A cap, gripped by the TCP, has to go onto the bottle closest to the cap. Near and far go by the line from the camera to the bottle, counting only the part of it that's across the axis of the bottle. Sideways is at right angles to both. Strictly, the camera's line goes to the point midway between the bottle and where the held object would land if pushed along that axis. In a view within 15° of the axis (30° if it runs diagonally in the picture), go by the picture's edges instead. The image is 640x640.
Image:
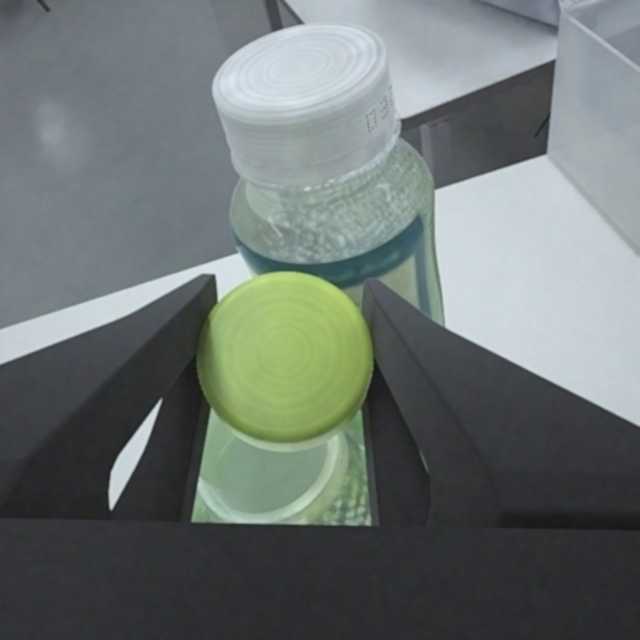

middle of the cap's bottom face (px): (287, 368)
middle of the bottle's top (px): (249, 425)
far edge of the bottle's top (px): (227, 377)
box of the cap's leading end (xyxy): [204, 291, 369, 451]
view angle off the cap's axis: 13.3 deg
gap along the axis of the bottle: 8 mm
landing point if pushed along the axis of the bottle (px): (296, 390)
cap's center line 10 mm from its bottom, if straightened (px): (273, 334)
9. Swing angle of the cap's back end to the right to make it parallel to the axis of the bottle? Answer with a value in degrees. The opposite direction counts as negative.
-1.4
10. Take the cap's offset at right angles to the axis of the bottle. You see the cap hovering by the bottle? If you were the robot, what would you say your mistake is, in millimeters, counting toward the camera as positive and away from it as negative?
-2 mm
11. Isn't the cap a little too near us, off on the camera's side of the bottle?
No
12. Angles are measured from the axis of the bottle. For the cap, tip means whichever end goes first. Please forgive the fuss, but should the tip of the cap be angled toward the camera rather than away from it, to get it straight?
Yes
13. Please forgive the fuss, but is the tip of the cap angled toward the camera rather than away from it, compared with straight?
No
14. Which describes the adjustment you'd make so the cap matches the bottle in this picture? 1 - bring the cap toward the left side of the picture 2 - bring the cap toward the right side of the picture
1
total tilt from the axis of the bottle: 25.4 deg
